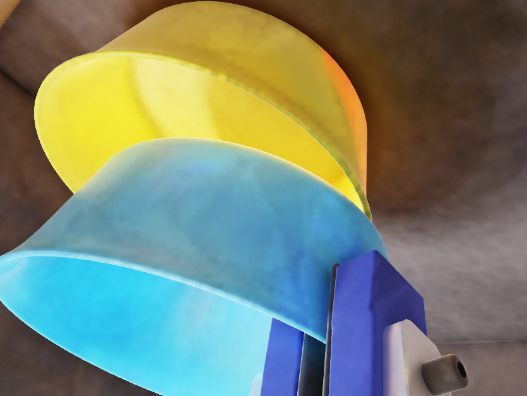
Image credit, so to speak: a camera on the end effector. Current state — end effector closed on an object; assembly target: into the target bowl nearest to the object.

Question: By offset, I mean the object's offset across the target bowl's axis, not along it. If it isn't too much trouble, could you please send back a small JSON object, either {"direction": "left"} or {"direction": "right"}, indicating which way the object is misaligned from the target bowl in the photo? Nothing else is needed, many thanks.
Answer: {"direction": "right"}
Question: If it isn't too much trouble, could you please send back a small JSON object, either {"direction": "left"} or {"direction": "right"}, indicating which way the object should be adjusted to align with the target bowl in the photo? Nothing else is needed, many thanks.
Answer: {"direction": "left"}
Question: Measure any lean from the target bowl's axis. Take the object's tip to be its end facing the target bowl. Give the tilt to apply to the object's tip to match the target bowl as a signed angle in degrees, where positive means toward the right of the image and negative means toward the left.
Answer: +2°
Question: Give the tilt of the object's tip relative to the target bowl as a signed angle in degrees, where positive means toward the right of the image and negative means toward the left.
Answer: -2°
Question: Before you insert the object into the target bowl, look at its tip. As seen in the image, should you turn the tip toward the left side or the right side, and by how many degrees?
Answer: The right side, 2 degrees
